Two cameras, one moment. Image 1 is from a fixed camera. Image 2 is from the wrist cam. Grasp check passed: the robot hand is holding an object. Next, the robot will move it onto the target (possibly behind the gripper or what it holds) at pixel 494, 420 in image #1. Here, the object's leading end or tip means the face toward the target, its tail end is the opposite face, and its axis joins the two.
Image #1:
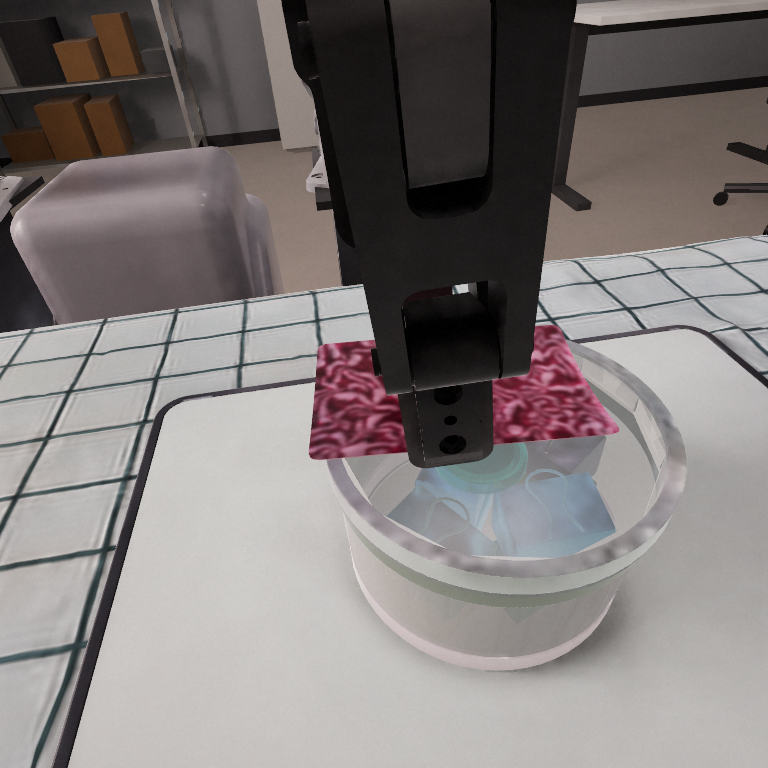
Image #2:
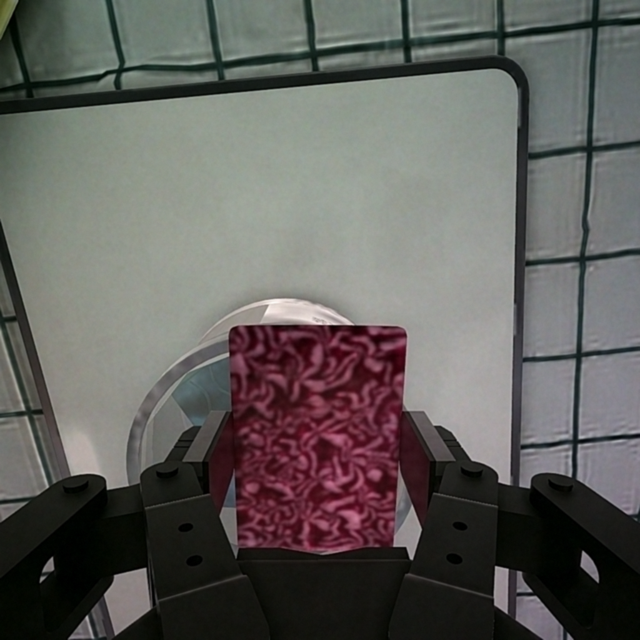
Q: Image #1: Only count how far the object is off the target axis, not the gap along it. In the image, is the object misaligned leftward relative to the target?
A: Yes
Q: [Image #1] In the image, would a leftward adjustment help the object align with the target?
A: No
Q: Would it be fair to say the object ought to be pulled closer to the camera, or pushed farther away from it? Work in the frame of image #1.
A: pulled
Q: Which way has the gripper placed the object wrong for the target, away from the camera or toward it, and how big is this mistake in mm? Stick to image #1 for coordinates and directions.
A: Away from the camera, 11.3 mm.
